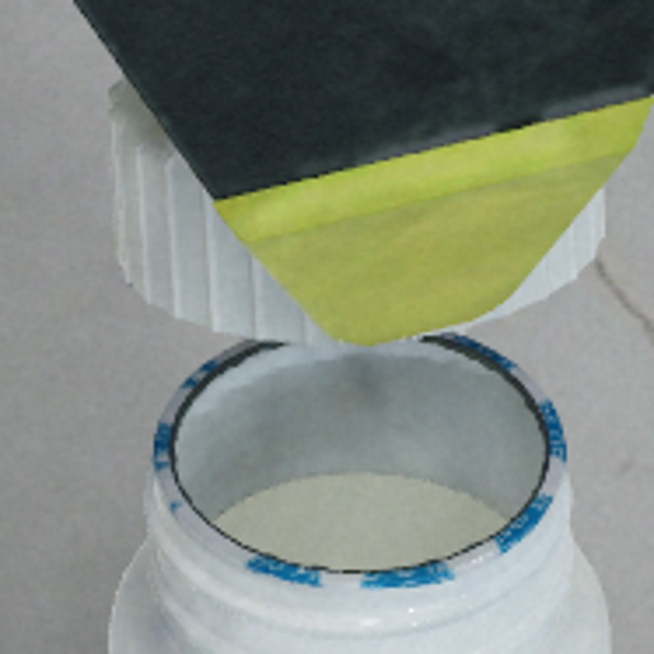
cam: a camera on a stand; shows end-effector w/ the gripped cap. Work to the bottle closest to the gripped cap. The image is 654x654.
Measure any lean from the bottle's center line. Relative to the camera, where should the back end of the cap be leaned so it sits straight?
Toward the camera

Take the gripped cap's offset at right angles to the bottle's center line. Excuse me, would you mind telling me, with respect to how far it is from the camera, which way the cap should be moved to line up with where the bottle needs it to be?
Nearer the camera

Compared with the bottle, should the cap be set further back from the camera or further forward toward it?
Further forward

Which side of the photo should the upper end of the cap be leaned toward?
The right.

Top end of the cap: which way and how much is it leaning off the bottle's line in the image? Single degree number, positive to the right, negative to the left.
-3°

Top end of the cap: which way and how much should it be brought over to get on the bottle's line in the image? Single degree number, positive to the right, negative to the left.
3°
